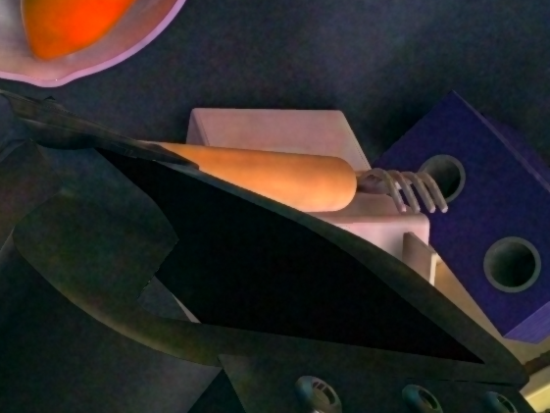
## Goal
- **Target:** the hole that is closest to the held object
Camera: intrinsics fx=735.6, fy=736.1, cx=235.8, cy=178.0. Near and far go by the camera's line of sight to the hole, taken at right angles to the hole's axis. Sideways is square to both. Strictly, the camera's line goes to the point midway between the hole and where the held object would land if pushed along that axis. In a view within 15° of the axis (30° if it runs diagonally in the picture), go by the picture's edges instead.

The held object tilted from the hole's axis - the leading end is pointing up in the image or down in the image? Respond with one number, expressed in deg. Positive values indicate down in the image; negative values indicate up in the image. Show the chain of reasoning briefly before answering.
Leading end at [334, 183]
30 mm back along its center line: [269, 183]
If it were straight, that would be at [273, 156]
The difference has a component of 26.2 px down in the image
At about 4.18 px/mm, that's 26.2 / 4.18 = 6.3 mm
Its back end leans asin(6.3 / 30) = 12° that way, so its leading end points up in the image
Answer: -12
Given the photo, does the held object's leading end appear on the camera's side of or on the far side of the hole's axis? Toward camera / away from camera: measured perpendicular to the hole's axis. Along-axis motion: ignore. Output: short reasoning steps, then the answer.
Leading end at [334, 183], hole at [511, 264]
Gap along the axis ≈ 138.0 mm
Pushed straight in, it lands at [497, 257]
Its miss has a component of 16.0 px away from the camera
Scale that way ≈ 2.45 px/mm
Offset = 16.0 / 2.45 = 6.5 mm
Answer: far side
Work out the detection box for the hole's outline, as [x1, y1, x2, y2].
[488, 241, 535, 287]
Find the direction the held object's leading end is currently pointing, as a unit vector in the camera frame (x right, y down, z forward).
[0.63, 0.01, 0.78]
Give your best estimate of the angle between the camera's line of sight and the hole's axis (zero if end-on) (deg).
18 degrees
